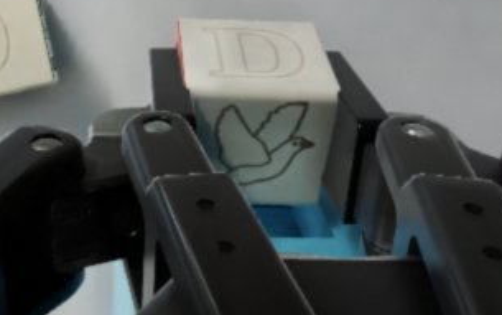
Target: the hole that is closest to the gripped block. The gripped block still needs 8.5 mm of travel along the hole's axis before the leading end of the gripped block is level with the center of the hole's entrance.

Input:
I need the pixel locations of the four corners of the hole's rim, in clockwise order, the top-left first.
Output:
[172, 160], [298, 162], [335, 238], [187, 236]
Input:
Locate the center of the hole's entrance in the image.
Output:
[247, 196]
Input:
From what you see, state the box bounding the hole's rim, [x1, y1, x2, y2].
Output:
[172, 160, 335, 238]
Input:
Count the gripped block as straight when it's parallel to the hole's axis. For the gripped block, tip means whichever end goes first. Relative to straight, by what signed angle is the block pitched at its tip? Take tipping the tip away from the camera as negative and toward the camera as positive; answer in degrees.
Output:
-8°
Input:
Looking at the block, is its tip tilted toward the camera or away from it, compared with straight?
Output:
away
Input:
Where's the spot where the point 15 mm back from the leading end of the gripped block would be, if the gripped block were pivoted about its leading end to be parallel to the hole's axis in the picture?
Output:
[244, 104]
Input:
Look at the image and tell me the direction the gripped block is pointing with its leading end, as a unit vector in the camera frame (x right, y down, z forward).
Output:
[-0.02, 0.84, 0.54]
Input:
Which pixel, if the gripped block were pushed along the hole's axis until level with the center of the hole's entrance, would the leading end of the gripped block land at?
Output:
[233, 193]
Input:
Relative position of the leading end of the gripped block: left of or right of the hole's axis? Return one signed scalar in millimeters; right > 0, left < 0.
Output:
-3.2
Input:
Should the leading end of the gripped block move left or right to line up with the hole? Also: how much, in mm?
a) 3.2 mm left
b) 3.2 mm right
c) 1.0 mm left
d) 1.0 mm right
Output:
b
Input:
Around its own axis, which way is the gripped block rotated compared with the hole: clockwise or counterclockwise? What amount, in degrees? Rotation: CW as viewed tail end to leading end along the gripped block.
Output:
3° clockwise
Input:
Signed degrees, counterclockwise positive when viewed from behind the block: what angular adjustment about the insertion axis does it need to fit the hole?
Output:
+3
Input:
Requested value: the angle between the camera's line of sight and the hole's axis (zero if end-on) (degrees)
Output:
57
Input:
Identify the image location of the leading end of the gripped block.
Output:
[237, 162]
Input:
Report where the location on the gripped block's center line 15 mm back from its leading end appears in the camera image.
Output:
[245, 109]
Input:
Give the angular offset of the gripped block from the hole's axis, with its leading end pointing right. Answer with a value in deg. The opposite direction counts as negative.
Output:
-1
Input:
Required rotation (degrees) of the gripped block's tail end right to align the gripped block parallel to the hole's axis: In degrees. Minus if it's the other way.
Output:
-1
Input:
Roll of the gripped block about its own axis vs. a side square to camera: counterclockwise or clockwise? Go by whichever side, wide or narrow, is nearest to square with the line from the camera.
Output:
Counterclockwise
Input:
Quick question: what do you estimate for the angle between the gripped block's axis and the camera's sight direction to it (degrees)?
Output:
51
